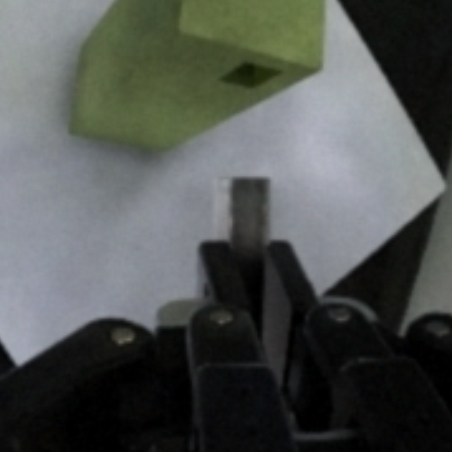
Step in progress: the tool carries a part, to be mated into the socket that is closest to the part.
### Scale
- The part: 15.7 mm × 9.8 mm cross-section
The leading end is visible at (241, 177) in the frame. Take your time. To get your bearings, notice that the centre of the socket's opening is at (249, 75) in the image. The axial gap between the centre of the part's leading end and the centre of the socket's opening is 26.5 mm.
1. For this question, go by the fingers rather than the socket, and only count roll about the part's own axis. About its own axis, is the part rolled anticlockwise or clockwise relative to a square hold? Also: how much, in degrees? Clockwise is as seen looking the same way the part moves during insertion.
Clockwise, 8.2°

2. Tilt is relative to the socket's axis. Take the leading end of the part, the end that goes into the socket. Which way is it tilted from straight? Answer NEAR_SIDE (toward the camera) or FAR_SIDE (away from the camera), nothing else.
NEAR_SIDE

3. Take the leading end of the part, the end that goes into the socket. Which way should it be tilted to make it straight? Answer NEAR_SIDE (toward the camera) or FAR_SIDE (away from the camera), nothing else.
FAR_SIDE

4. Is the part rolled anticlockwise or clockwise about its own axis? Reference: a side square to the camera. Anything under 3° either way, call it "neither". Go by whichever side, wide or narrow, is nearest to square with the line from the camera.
Clockwise

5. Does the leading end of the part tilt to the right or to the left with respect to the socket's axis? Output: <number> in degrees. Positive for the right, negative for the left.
-4.8

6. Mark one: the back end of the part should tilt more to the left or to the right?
left

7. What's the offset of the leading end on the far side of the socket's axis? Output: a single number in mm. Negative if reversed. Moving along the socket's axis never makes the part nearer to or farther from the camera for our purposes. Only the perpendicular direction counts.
0.1
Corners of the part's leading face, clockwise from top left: (214, 177), (231, 175), (271, 176), (250, 178)
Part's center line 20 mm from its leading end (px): (241, 258)
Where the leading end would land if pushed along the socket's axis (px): (249, 76)
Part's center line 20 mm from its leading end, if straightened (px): (234, 258)
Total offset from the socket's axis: 0.1 mm
